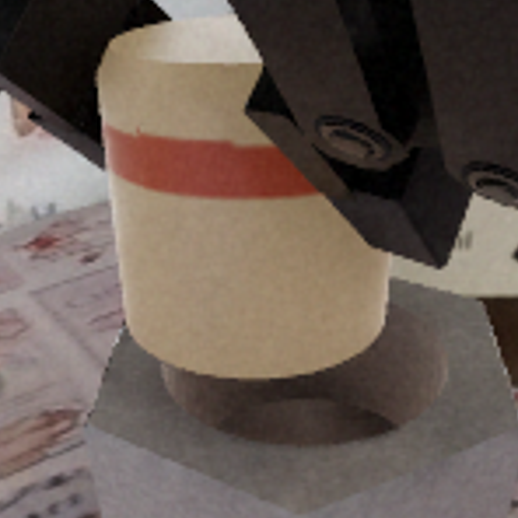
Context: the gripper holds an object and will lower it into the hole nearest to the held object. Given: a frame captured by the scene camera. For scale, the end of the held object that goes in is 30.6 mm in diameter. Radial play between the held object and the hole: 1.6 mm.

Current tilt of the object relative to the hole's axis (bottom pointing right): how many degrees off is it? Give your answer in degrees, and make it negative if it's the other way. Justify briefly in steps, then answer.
Bottom at (255, 305)
20 mm back along its center line: (251, 138)
If it were straight, that would be at (245, 139)
The difference has a component of 5.7 px right
At about 9.62 px/mm, that's 5.7 / 9.62 = 0.6 mm
Its rear end leans asin(0.6 / 20) = 2° that way, so its bottom points left
So: -2
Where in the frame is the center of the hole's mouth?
(305, 355)
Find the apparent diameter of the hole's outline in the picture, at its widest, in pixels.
286 px
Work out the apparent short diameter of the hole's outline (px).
158 px
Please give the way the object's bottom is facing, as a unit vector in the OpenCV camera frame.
[0.06, 0.82, 0.57]
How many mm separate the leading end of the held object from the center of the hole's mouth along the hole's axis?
6.3 mm
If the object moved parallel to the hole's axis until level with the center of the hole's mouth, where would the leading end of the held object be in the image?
(257, 351)
